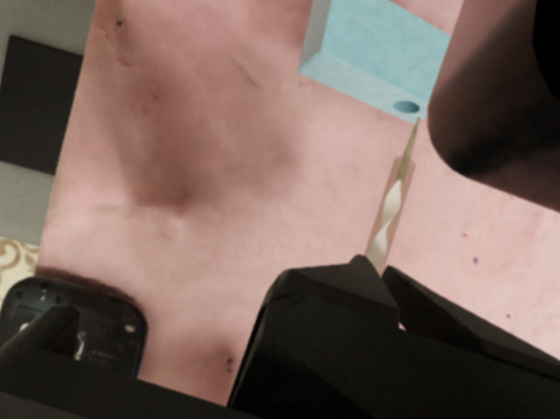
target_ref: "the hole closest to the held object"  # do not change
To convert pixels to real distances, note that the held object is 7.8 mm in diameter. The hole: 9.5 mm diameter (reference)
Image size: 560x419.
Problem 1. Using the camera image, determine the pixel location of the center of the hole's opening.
[406, 107]
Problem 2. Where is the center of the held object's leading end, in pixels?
[419, 117]
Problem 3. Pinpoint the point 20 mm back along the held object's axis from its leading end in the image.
[402, 169]
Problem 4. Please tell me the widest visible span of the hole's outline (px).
27
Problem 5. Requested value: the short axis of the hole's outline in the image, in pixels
12
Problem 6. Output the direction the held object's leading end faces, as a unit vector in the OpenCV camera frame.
[0.31, -0.92, 0.23]
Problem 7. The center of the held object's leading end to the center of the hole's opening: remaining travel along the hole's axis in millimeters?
4.2 mm
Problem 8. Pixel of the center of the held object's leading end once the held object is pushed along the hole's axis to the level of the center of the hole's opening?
[421, 106]
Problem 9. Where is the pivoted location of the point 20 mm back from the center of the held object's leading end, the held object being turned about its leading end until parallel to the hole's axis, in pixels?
[409, 172]
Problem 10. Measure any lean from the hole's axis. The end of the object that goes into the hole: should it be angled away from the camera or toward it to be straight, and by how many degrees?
Toward the camera, 3.6°
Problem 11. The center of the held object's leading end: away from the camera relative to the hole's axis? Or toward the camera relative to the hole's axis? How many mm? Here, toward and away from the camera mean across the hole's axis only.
2.2 mm toward
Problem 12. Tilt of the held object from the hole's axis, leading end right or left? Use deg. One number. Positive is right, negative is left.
7.0
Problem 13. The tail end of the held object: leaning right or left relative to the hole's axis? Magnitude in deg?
7.0 degrees left
